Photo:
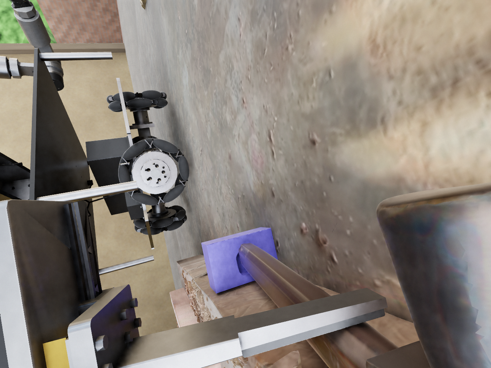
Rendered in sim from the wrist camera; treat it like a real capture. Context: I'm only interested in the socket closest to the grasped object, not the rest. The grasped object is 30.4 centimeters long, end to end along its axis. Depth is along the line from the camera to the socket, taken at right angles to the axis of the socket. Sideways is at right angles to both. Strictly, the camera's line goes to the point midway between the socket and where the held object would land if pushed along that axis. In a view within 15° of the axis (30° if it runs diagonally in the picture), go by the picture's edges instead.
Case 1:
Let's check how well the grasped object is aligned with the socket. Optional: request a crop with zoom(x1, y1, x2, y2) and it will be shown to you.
zoom(210, 210, 310, 310)
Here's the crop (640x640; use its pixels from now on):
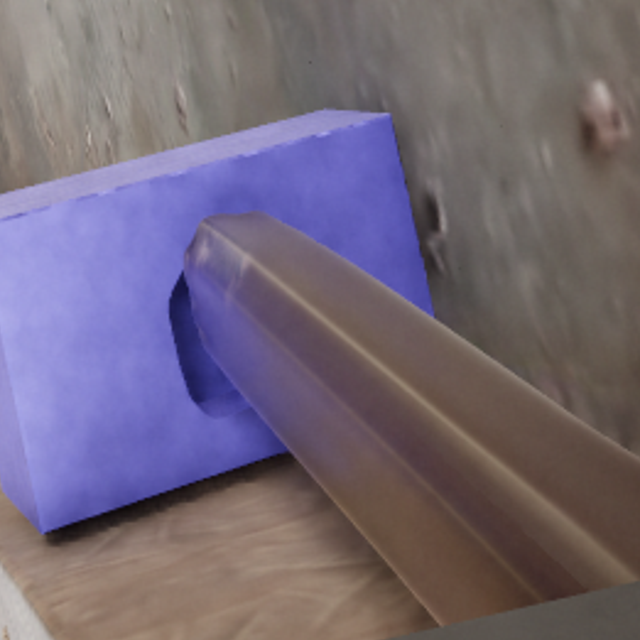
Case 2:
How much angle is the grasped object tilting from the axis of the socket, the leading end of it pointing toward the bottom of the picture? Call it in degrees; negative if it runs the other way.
-5
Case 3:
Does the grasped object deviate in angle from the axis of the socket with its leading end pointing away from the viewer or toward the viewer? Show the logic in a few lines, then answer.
If it were straight, the grasped object would be seen about 21° from end-on
It's seen about 14° from end-on
Its back end leans 21 - 14 = 7° toward the viewer, so its leading end points away from the viewer
=> Away
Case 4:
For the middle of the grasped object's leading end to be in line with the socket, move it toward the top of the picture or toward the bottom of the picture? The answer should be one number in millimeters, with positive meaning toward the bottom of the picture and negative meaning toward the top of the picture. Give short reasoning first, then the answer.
Leading end at (242, 284), socket at (230, 330)
Gap along the axis ≈ 2.1 mm
Pushed straight in, it lands at (238, 282)
Its miss has a component of 47.1 px toward the top of the picture
Scale that way ≈ 5.33 px/mm
Offset = 47.1 / 5.33 = 8.8 mm
=> 8.8
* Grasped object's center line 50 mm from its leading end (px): (296, 333)
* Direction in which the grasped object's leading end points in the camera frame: [-0.17, 0.09, 0.98]
